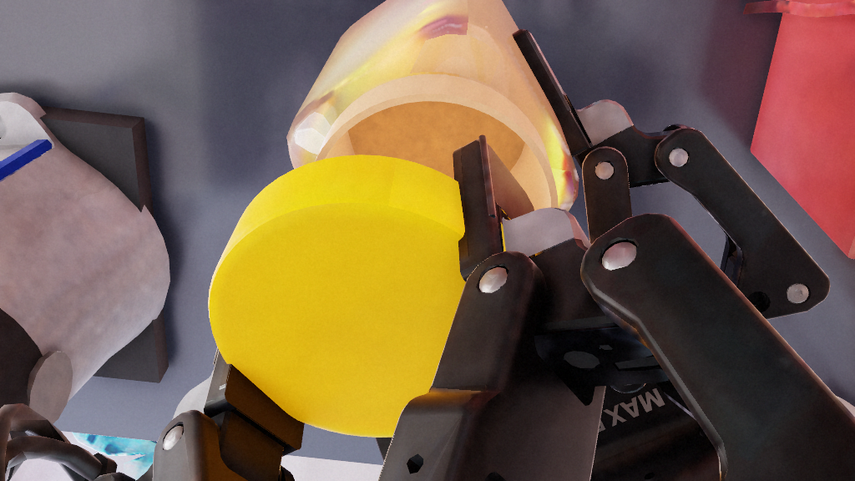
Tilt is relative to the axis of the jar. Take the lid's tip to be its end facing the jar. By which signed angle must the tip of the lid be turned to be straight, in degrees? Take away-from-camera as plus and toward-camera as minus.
+5°
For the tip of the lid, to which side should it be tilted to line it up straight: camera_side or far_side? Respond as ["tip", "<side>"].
["tip", "far_side"]
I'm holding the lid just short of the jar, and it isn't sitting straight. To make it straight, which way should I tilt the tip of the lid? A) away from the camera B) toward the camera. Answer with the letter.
A
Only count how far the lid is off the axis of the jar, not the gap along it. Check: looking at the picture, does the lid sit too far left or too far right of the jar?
Too far left
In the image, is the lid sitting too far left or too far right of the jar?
Left
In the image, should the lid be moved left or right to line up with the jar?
Right
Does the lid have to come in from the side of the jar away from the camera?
Yes
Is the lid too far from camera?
Yes
